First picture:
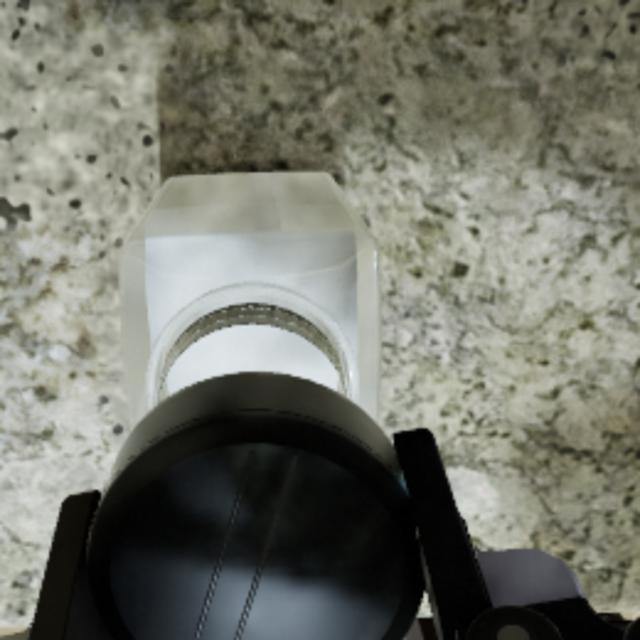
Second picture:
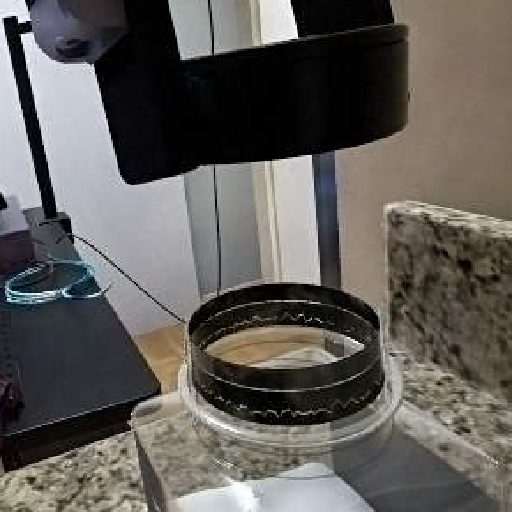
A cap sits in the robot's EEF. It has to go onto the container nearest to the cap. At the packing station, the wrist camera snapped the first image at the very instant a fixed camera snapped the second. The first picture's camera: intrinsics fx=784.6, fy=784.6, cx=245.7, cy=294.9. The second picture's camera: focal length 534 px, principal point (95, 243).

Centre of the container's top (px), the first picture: (252, 414)
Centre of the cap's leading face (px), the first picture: (257, 508)
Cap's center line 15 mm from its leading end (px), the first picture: (256, 559)
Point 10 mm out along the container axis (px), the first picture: (252, 433)
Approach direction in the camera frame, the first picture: [0.00, -0.29, 0.96]
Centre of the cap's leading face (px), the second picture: (266, 138)
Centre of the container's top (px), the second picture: (278, 319)
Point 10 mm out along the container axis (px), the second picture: (274, 284)
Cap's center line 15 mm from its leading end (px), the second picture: (261, 68)
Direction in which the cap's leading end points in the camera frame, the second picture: [0.17, 0.94, 0.29]
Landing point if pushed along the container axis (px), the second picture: (283, 326)
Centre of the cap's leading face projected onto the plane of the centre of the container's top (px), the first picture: (255, 401)

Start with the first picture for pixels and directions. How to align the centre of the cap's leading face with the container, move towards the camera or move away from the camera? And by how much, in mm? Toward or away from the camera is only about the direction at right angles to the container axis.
Away, 3 mm

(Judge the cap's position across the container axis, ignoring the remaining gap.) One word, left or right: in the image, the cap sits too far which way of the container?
right

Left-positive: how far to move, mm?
1 mm

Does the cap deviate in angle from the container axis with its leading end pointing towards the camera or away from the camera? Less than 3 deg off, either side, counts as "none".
none

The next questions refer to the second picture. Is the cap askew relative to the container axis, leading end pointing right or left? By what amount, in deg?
Left, 1 deg
